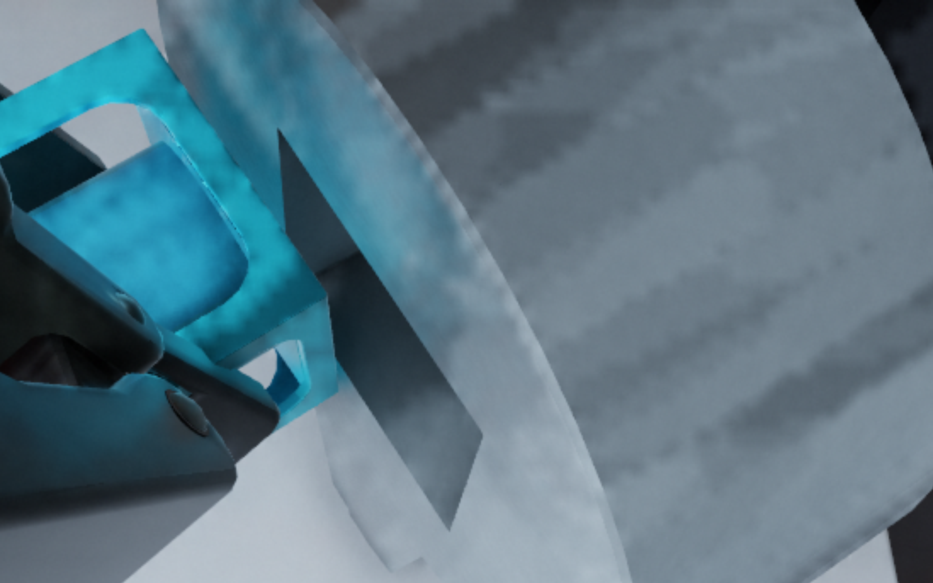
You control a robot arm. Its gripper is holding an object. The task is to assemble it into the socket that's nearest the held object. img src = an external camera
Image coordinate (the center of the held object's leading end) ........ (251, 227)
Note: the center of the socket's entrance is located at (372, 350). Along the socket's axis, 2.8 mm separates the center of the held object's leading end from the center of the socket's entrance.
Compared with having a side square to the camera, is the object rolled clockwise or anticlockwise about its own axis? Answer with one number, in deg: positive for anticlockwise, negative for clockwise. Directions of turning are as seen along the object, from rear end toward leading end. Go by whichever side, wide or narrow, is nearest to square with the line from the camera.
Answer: 23

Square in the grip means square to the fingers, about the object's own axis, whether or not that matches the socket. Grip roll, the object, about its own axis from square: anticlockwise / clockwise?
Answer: clockwise

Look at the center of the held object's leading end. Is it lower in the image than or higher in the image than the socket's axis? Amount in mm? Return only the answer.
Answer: 23.2 mm higher

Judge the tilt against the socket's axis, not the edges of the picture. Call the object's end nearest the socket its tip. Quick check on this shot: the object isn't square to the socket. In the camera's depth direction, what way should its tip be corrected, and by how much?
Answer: Away from the camera, 3°

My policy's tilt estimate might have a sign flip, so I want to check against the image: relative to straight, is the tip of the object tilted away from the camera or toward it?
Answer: The tip is tilted toward the camera.

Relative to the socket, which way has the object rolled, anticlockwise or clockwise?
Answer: clockwise

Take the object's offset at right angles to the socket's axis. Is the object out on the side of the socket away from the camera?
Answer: Yes

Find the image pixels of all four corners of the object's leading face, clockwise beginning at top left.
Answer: (142, 24), (328, 290), (340, 391), (194, 179)

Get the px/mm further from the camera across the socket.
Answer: 1.7

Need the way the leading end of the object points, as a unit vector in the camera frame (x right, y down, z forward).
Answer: [0.81, -0.53, 0.24]

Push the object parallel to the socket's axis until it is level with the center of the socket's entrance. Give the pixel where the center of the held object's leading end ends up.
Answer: (268, 218)

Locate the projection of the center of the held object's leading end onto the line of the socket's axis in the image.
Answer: (354, 360)
